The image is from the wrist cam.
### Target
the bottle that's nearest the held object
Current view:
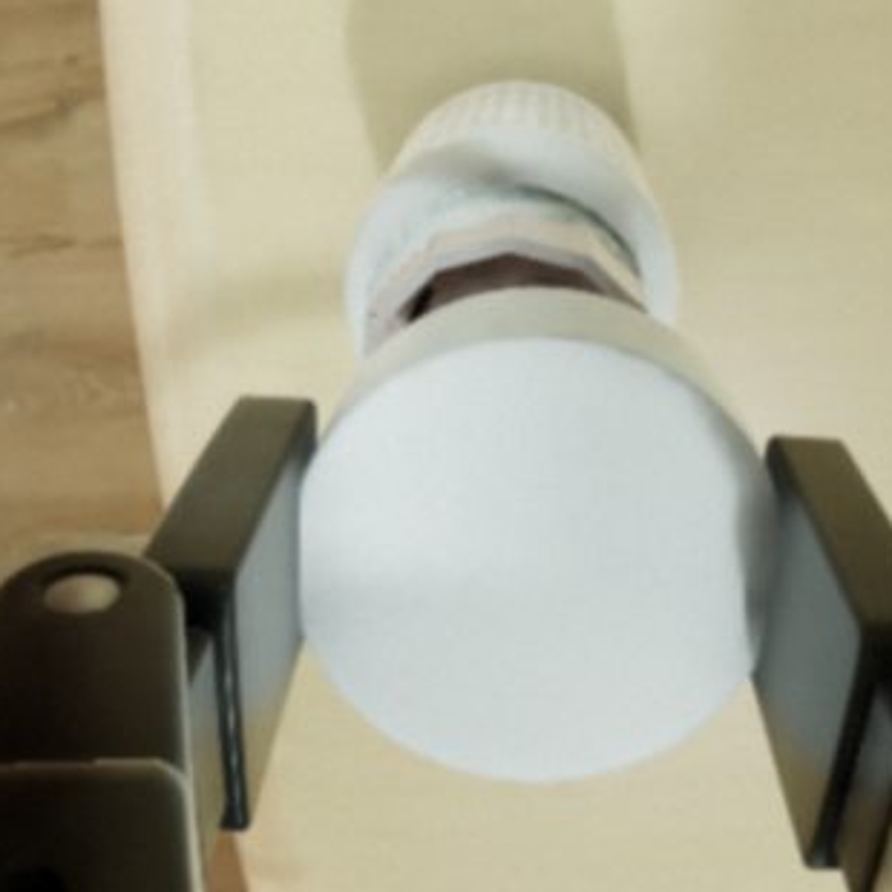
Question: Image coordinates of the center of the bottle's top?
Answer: [511, 386]
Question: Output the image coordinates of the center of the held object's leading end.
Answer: [537, 504]
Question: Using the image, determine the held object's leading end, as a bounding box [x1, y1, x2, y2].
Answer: [316, 286, 757, 693]
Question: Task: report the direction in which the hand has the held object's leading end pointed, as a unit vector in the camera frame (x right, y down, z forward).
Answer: [-0.03, -0.32, 0.95]
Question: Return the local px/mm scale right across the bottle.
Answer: 8.2
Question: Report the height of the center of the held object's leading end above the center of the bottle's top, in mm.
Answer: 30.7 mm
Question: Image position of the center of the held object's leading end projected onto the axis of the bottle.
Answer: [505, 503]
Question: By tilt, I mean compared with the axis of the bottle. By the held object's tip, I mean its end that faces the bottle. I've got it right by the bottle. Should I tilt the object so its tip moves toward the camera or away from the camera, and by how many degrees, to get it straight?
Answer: Tip toward the camera, 4°
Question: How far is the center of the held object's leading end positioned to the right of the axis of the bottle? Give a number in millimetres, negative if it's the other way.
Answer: 3.2
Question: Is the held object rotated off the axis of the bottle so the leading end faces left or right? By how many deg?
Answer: right, 1°
